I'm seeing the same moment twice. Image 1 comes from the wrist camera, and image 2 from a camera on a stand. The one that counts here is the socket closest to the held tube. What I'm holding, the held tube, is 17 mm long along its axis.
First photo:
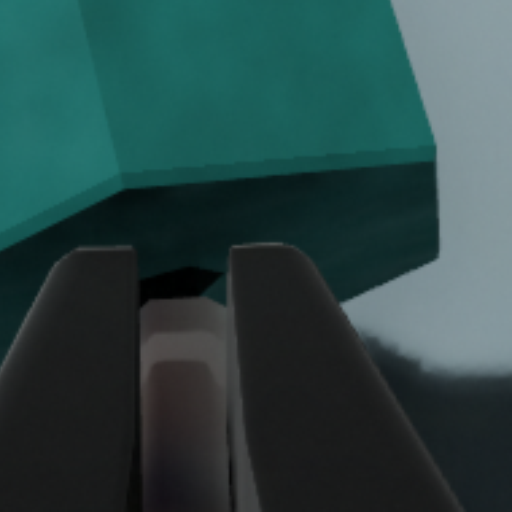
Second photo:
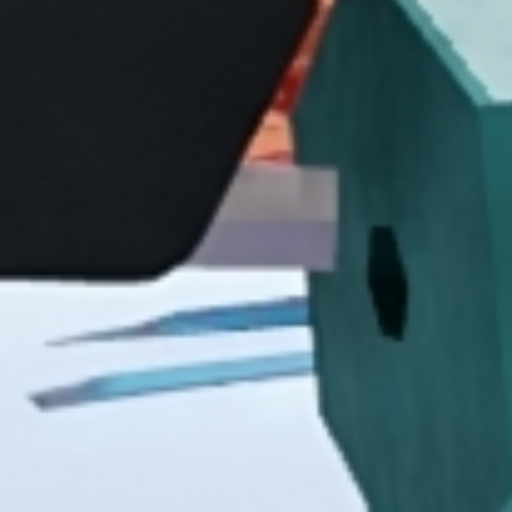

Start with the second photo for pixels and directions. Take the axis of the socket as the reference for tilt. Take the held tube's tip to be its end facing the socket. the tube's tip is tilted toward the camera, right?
yes

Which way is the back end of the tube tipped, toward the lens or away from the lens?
Away from the lens

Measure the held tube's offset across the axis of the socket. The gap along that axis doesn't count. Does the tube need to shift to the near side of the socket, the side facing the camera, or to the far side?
far

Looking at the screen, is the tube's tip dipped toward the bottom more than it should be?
Yes

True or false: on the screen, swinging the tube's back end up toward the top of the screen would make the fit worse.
True

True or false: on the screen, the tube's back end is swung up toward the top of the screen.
True

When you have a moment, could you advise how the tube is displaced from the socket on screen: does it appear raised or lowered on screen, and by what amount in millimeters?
Raised, 3 mm

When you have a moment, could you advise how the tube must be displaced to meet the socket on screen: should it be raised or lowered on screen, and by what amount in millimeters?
Lowered, 3 mm

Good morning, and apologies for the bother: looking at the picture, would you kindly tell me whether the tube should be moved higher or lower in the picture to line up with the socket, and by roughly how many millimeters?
Lower, by 3 mm
